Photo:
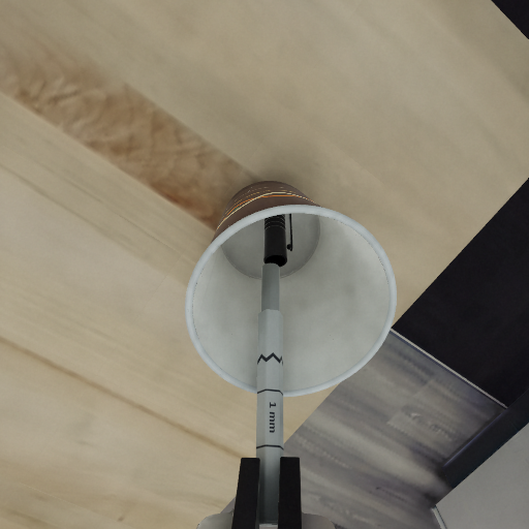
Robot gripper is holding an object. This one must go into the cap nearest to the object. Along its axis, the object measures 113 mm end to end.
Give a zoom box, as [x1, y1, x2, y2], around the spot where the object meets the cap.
[220, 230, 330, 340]
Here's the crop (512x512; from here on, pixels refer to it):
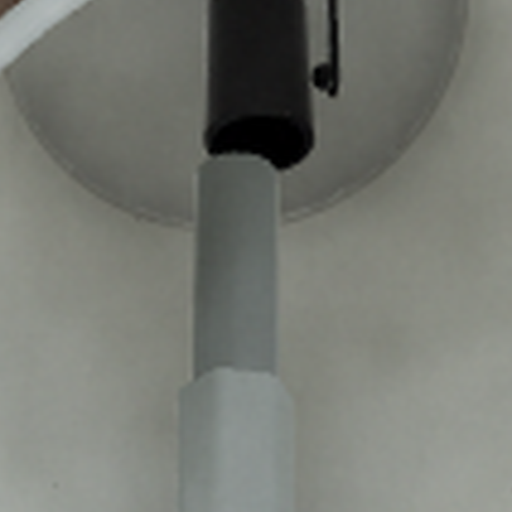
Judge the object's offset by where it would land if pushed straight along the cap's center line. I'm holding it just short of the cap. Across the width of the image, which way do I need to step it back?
To the right.
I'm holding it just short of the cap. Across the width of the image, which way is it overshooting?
To the left.
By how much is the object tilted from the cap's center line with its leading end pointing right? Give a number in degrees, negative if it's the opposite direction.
0.7
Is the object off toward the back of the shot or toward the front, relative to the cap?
Toward the front
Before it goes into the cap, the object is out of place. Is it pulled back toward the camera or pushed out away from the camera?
Pulled back
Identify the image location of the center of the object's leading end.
[236, 176]
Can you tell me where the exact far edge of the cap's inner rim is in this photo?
[259, 170]
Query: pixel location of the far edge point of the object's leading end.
[237, 199]
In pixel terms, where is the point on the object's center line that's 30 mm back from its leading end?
[235, 423]
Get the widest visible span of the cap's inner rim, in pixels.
92 px
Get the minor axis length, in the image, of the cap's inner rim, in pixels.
54 px
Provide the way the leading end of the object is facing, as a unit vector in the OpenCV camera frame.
[0.01, -0.82, 0.58]
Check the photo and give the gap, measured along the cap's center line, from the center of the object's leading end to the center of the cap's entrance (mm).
6.6 mm
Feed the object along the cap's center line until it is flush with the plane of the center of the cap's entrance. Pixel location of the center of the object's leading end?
[236, 127]
